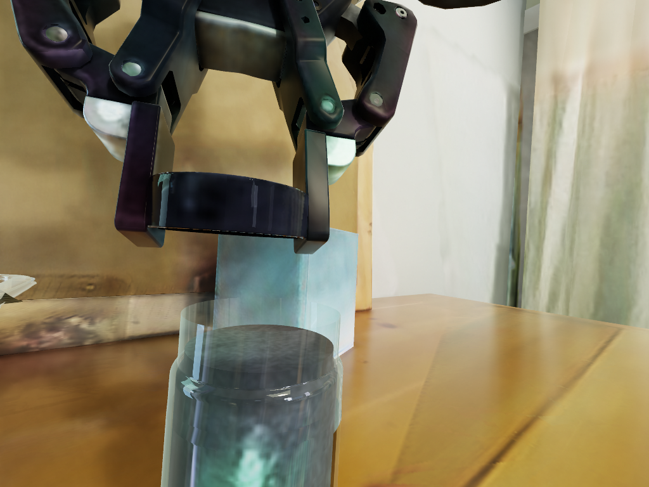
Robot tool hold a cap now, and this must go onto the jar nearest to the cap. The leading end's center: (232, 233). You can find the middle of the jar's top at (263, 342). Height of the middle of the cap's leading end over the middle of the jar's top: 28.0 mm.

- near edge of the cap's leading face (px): (226, 231)
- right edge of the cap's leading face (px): (305, 238)
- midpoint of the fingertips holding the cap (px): (231, 247)
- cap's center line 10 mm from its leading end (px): (234, 200)
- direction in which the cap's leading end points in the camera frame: [-0.06, 1.00, -0.01]
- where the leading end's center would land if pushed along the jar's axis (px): (225, 328)
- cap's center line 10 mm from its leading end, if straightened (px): (234, 200)

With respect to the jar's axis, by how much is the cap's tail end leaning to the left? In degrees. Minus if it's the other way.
0.1

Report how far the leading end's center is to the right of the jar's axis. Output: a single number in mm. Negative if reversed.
-10.3

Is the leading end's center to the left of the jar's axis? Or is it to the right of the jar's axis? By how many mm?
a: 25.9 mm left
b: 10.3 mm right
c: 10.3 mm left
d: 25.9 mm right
c

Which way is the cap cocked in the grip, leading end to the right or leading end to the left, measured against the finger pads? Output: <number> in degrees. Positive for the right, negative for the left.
-0.7

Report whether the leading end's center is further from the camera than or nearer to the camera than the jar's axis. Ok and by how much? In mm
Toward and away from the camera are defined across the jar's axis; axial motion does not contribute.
further, 14.1 mm
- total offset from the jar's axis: 17.4 mm
